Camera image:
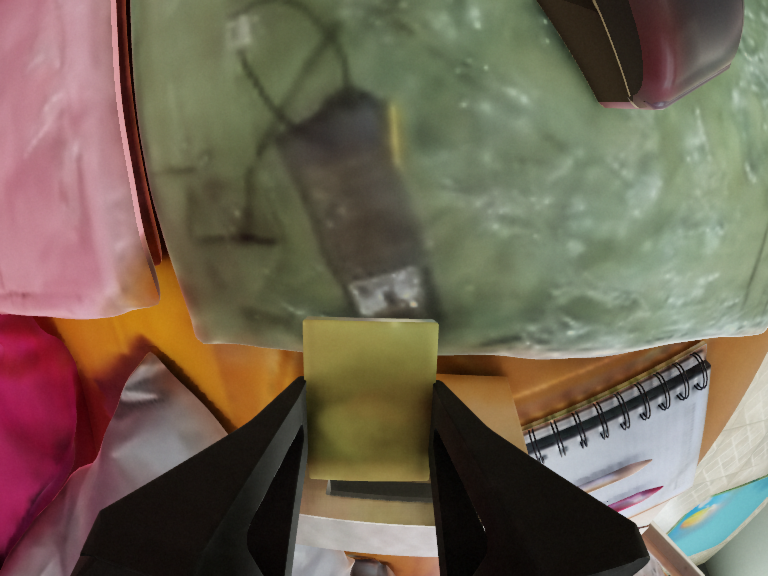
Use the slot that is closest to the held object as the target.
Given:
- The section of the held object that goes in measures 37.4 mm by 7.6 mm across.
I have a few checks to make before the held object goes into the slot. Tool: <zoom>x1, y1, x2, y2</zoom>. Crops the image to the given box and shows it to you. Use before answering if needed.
<zoom>220, 180, 560, 520</zoom>
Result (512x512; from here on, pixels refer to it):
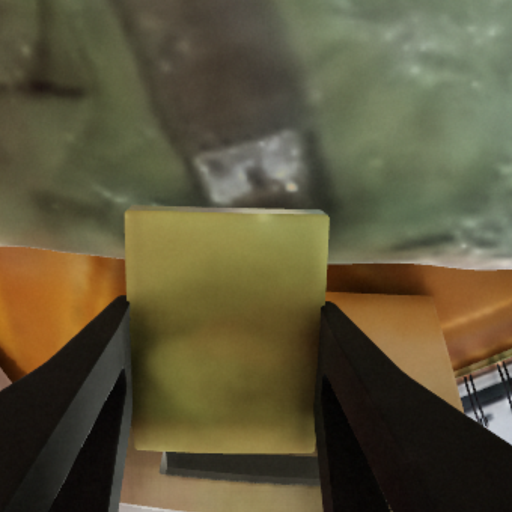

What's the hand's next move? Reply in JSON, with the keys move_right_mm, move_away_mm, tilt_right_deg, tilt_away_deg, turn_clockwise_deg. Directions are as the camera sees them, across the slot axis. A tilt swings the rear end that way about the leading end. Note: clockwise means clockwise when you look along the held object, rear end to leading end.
{"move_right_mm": 4.6, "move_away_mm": 2.9, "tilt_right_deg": 1, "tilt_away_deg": -23, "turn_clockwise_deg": 5}
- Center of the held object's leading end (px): [224, 446]
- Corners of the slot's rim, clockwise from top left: [164, 444], [327, 457], [328, 487], [158, 474]
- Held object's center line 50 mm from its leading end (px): [228, 214]
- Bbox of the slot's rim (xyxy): [158, 444, 328, 487]

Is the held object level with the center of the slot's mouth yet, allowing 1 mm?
No
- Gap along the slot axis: 12.6 mm
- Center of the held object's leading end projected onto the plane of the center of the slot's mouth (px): [223, 476]
